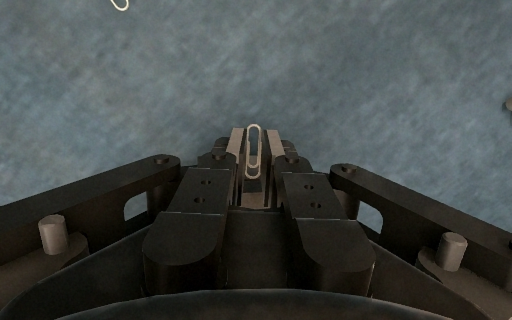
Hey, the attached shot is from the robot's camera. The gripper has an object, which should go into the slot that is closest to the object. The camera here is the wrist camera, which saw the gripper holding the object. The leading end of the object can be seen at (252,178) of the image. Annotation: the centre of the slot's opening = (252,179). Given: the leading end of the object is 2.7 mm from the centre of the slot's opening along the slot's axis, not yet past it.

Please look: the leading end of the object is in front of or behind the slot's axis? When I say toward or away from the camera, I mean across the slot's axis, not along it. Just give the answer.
In front

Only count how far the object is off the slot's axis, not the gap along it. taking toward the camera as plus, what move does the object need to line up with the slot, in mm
-4.0 mm

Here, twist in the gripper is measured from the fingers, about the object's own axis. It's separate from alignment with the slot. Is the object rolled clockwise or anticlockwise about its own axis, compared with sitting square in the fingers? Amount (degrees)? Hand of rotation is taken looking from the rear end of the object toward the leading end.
Hard to tell from this view: probably between 19 deg clockwise and 10 deg anticlockwise. I'd look again from closer, or from another side.

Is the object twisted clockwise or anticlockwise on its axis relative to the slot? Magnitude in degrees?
Can't tell exactly from this view: probably between 30 deg clockwise and 1 deg clockwise. A closer look or another angle would help.

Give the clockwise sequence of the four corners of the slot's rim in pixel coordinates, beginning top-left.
(243,179), (260,178), (260,180), (243,181)

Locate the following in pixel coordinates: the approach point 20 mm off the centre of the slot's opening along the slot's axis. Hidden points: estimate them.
(254,143)

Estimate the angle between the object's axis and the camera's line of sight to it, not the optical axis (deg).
65

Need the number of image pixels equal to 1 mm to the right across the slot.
1.9

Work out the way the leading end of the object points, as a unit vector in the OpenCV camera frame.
[-0.06, 0.93, 0.37]

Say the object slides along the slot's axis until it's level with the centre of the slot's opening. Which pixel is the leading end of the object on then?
(252,183)

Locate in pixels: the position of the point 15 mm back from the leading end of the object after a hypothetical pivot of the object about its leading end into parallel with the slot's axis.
(253,151)
